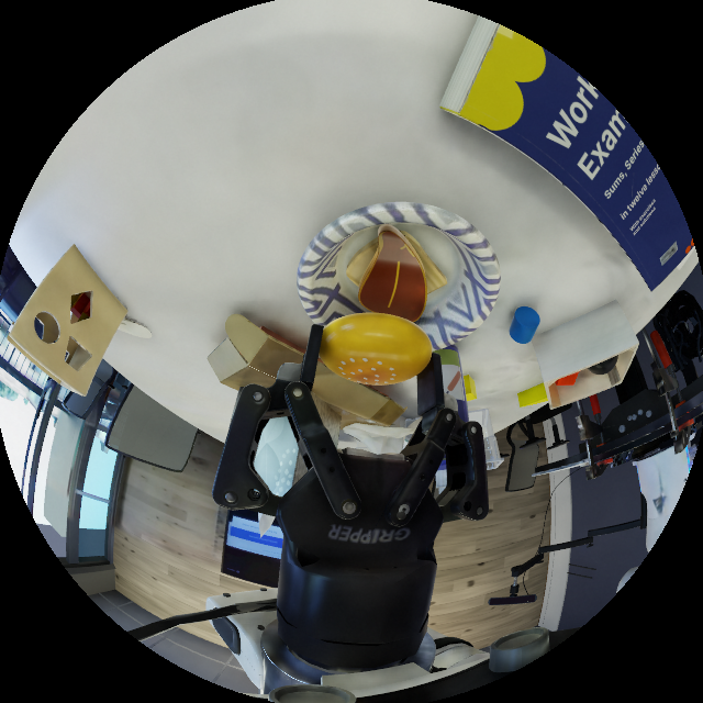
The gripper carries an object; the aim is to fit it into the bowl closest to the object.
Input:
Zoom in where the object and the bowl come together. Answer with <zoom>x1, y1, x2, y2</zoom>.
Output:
<zoom>210, 110, 640, 540</zoom>
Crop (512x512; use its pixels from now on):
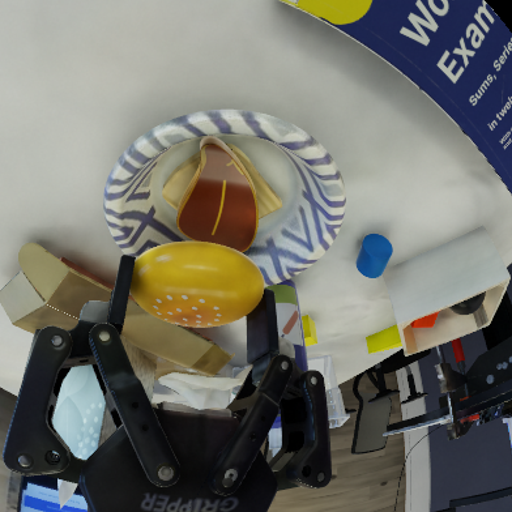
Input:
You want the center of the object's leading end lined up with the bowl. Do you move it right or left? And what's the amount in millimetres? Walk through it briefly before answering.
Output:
Leading end at (196, 279), bowl at (225, 229)
Gap along the axis ≈ 37.0 mm
Pushed straight in, it lands at (197, 229)
Its miss has a component of 28.2 px left
Scale that way ≈ 1.64 px/mm
Offset = 28.2 / 1.64 = 17.2 mm
=> Right, 17.2 mm
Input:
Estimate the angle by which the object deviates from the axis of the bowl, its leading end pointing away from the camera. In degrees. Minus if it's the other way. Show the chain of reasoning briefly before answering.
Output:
If it were straight, the object would be seen about 56° from end-on
It's seen about 60° from end-on
Its back end leans 60 - 56 = 4° farther from the camera, so its leading end points closer to the camera
=> -4
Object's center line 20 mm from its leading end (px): (193, 313)
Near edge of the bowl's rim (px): (227, 132)
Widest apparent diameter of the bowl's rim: 211 px
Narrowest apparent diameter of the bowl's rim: 151 px
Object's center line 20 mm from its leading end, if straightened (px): (194, 312)
